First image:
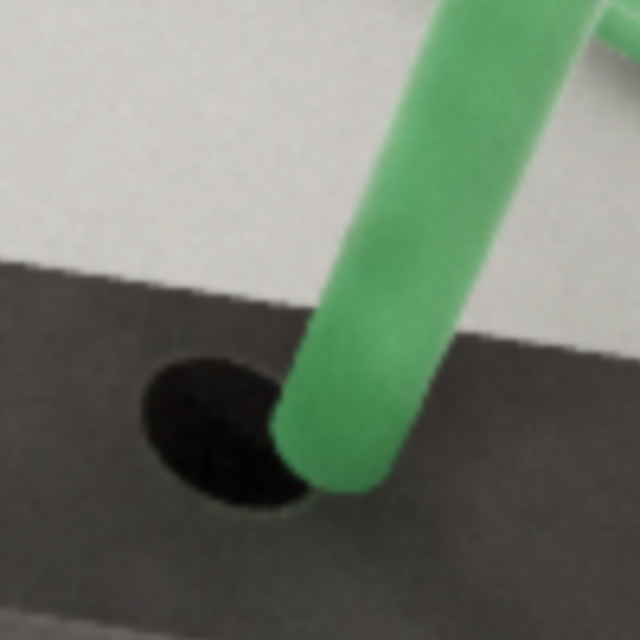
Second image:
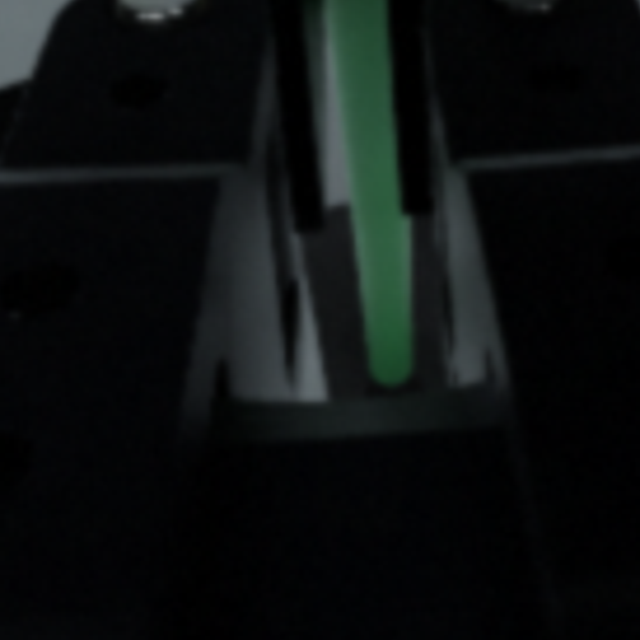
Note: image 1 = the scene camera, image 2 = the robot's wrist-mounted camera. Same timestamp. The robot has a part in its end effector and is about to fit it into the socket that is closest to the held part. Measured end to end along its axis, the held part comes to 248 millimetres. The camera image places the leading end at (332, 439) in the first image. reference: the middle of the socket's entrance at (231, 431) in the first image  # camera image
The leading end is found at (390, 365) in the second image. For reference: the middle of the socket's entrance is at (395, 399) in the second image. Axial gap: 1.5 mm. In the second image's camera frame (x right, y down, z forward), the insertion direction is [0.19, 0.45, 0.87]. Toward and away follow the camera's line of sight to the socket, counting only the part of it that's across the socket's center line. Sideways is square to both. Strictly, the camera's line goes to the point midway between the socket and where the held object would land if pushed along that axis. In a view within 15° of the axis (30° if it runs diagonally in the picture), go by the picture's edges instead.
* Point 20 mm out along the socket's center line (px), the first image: (318, 227)
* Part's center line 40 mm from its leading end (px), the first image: (495, 49)
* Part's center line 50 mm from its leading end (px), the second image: (383, 284)
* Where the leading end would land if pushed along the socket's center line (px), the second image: (391, 367)
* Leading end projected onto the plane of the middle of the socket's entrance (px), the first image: (325, 453)

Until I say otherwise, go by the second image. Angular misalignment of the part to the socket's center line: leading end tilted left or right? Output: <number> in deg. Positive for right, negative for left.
-5

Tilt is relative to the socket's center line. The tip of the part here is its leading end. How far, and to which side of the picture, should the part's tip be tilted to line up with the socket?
5° to the right

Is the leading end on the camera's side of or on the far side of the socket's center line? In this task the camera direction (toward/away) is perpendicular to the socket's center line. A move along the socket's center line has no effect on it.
Far side

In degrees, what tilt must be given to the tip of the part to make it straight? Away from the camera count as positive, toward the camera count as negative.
-6°

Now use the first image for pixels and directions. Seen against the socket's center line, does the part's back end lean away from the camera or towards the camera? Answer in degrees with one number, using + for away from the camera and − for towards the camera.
-8

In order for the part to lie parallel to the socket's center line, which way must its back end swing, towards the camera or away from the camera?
Away
